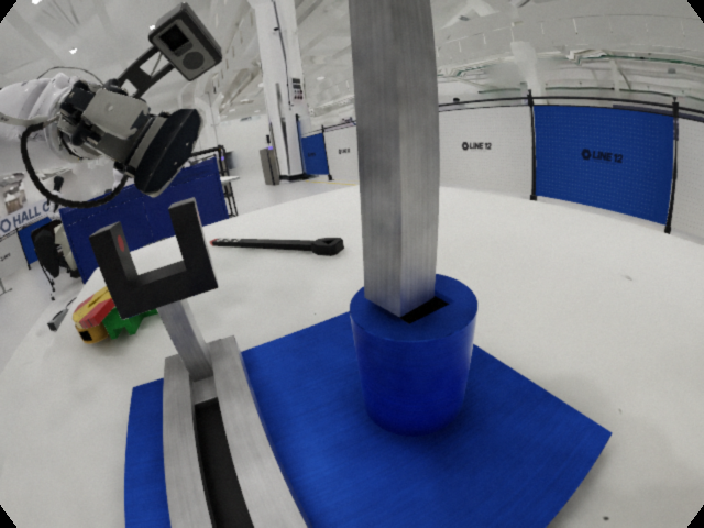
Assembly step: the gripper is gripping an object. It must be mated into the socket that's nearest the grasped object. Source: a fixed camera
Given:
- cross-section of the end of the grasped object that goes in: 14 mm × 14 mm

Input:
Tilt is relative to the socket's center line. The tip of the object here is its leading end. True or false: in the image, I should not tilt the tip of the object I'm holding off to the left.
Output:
True
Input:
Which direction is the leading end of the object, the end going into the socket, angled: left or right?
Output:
left
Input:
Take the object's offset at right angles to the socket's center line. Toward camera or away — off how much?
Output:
1 mm toward the camera.
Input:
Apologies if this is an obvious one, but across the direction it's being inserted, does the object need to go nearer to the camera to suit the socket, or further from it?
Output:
further
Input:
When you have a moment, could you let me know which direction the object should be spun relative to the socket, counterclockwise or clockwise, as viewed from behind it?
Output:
Clockwise
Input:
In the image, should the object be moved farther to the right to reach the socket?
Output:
Yes
